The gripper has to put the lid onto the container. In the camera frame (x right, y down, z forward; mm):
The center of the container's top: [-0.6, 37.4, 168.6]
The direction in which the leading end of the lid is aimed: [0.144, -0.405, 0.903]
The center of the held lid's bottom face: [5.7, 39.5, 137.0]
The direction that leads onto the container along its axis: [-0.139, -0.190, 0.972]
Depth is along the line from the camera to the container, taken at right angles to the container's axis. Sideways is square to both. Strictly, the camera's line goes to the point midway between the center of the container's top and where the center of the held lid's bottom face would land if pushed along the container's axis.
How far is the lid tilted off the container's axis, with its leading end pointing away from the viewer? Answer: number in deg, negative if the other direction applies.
-7.6
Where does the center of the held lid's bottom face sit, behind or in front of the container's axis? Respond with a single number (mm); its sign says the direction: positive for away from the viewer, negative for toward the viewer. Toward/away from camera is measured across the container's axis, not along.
-3.2
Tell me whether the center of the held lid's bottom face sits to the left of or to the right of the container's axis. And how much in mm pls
3.1 mm right
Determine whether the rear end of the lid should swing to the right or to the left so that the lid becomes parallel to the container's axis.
right
